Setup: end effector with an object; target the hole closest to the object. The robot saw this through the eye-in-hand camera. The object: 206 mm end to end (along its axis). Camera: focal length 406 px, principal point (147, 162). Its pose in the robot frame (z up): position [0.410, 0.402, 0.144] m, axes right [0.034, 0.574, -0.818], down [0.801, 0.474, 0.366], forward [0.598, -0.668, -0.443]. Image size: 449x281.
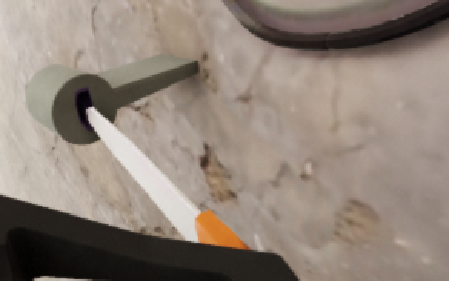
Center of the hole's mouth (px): (86, 110)
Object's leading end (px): (88, 114)
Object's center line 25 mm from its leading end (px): (106, 135)
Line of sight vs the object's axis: 28 degrees
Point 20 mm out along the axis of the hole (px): (105, 119)
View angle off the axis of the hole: 29 degrees
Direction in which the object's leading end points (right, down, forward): [-0.43, -0.45, 0.78]
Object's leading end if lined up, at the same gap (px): (89, 112)
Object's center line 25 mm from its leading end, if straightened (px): (113, 127)
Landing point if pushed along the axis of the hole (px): (85, 113)

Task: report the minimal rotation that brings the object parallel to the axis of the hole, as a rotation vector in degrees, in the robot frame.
[-9, -2, 6]

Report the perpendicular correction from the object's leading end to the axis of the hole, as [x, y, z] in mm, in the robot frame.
[-1.3, -0.3, -0.7]

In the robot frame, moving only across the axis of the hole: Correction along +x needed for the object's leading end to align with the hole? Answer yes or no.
No

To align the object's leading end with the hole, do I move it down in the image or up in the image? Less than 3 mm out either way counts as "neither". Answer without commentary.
neither

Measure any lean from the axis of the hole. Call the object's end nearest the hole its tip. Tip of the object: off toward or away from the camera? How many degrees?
Away, 3°

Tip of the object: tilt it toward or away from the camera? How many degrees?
Toward, 3°

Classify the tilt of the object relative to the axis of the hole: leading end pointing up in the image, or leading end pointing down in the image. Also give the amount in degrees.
10 degrees up

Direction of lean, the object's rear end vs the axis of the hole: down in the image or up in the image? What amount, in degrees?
10 degrees down

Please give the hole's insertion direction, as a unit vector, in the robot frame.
[0.20, -0.98, 0.00]
